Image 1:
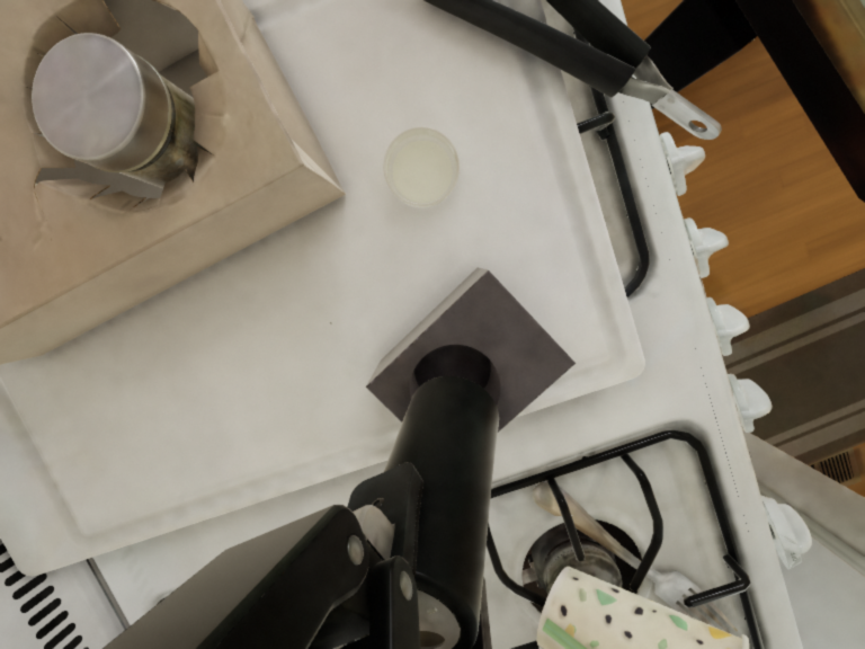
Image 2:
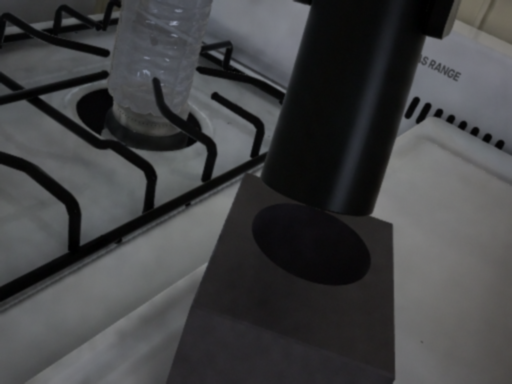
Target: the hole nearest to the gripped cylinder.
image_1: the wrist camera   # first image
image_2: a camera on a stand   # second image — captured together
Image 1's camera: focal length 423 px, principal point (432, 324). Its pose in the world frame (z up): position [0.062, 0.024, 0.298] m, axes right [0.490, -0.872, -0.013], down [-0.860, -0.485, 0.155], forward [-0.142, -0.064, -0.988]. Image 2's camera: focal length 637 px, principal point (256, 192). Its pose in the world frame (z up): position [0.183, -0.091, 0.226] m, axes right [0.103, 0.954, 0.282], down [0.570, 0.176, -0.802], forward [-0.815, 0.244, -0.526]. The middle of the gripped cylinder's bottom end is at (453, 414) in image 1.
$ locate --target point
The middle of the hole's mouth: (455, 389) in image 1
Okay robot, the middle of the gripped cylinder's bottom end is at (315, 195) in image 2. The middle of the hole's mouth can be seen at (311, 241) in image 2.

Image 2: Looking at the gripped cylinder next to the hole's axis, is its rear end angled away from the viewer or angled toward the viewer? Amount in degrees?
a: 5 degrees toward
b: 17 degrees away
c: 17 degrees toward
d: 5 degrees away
b
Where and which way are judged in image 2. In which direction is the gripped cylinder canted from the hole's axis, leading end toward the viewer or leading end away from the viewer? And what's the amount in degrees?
Toward, 17 degrees
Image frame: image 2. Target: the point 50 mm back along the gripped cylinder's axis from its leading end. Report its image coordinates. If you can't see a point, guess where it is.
(359, 53)
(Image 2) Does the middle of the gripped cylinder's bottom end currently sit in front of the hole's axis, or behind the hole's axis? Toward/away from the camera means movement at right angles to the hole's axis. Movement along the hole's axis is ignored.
Behind
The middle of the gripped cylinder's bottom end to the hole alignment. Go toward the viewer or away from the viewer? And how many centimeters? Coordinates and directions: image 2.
Toward, 0.5 cm
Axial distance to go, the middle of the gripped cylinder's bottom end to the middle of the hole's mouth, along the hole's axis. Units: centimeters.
1.5 cm
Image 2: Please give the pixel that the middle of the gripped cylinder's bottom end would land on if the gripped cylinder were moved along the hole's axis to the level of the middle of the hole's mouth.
(302, 228)
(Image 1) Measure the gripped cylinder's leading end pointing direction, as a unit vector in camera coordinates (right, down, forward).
[0.19, -0.40, 0.90]
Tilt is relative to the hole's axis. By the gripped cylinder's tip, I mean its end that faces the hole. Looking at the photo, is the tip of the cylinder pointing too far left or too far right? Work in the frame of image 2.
It's pointing too far right.
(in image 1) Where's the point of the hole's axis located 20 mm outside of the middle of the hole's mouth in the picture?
(456, 402)
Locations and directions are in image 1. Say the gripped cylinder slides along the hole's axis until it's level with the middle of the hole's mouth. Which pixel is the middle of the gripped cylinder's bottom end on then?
(452, 403)
